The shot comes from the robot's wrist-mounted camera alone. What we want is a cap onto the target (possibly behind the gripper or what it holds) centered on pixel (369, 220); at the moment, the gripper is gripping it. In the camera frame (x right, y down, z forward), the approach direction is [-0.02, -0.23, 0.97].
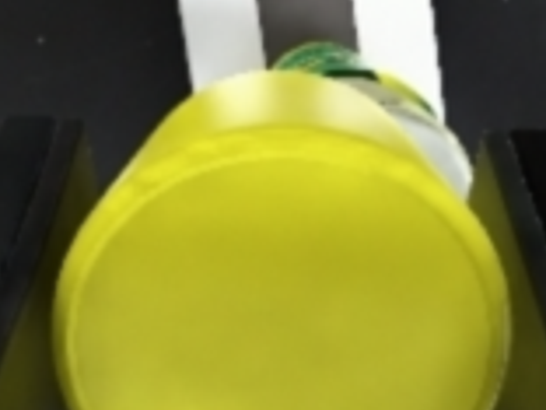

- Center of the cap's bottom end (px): (279,222)
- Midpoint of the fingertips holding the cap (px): (282,210)
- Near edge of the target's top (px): (348,110)
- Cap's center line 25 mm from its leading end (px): (281,337)
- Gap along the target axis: 8.1 mm
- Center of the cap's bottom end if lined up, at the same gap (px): (378,242)
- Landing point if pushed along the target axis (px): (279,202)

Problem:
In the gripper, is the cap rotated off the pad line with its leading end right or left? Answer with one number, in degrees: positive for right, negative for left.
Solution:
-1

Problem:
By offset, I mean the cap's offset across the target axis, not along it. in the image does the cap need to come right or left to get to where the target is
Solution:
right

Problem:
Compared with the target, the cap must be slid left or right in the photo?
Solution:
Right

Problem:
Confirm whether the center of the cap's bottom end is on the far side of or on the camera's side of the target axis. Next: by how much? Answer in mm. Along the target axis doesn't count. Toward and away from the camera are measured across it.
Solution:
Camera's side, 4.1 mm

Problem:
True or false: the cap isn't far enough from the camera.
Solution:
True

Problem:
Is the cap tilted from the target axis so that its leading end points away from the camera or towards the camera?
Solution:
Towards

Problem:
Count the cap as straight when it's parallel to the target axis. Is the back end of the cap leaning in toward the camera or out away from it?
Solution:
away
